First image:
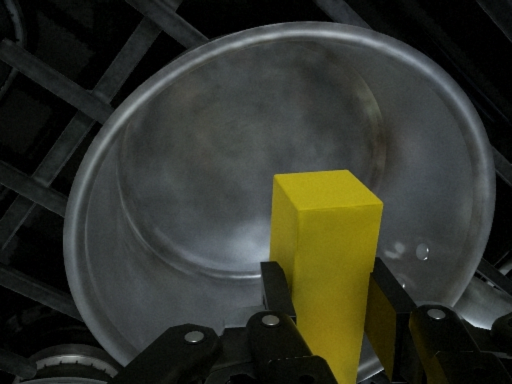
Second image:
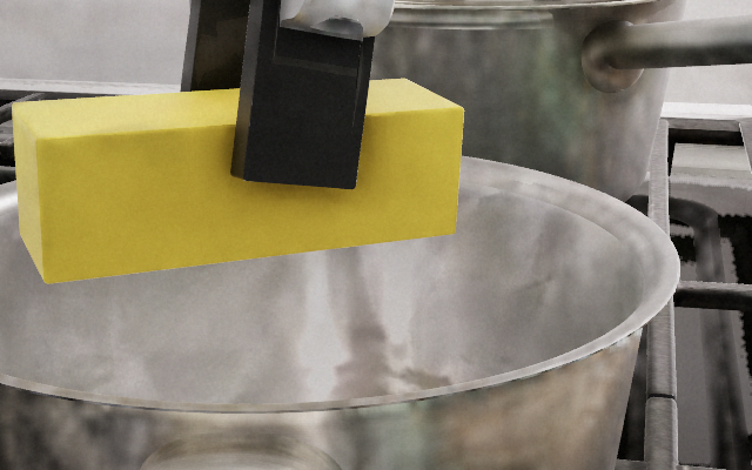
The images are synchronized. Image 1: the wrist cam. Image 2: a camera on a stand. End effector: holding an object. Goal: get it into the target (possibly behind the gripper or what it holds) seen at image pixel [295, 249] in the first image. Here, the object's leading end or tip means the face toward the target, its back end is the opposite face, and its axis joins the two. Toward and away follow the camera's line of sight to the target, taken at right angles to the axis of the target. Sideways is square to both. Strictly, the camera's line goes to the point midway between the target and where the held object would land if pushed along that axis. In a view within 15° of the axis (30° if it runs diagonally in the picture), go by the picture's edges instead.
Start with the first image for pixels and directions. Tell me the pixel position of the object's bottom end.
(302, 274)

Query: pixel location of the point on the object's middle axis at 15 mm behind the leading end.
(316, 299)

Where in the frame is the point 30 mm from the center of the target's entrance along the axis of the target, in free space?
(320, 302)

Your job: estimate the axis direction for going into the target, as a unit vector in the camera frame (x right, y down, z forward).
[-0.18, -0.44, 0.88]

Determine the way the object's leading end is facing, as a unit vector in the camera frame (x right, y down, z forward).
[-0.24, -0.41, 0.88]

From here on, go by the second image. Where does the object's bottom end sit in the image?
(243, 235)

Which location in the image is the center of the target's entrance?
(283, 238)

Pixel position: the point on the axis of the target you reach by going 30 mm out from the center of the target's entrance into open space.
(279, 90)

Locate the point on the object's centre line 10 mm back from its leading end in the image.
(243, 186)

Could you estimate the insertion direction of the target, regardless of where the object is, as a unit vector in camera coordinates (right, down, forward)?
[0.00, 0.95, 0.31]

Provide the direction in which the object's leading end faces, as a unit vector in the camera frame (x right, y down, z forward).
[-0.04, 0.94, 0.35]

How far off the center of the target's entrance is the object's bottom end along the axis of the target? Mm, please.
3 mm

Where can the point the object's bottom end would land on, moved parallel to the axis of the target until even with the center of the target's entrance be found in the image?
(243, 248)

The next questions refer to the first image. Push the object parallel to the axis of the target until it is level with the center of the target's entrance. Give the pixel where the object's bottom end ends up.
(300, 270)

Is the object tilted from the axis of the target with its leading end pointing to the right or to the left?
Left

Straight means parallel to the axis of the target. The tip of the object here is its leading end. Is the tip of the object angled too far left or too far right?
Too far left

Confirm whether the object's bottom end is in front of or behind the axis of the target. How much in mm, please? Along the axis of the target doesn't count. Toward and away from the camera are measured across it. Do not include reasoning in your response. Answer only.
9 mm behind

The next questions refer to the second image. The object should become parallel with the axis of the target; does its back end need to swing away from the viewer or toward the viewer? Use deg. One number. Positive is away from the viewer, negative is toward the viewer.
+3
